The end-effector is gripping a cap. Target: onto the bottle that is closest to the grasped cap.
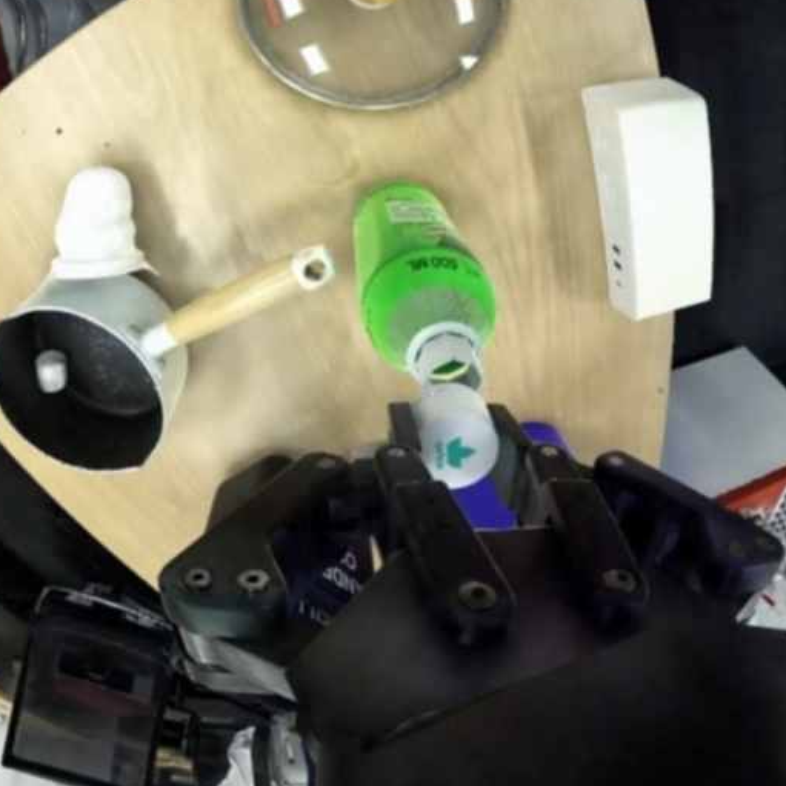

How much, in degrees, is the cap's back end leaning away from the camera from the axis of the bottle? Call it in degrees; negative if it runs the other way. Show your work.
Leading end at [446, 419]
20 mm back along its center line: [454, 452]
If it were straight, that would be at [456, 460]
The difference has a component of 7.0 px toward the camera
At about 2.15 px/mm, that's 7.0 / 2.15 = 3.3 mm
Its back end leans asin(3.3 / 20) = 9° that way, so its leading end points away from the camera
Answer: -9
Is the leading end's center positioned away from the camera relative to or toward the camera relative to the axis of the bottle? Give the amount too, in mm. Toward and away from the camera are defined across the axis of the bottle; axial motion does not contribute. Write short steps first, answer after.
Leading end at [446, 419], bottle at [454, 383]
Gap along the axis ≈ 17.7 mm
Pushed straight on, it lands at [438, 389]
Its miss has a component of 1.4 px away from the camera
Scale that way ≈ 2.07 px/mm
Offset = 1.4 / 2.07 = 0.7 mm
Answer: away, 0.7 mm
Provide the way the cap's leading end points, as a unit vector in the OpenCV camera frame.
[-0.01, -0.52, 0.85]
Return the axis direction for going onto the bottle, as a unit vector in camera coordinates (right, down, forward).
[-0.05, -0.65, 0.76]
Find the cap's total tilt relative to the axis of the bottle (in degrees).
9°
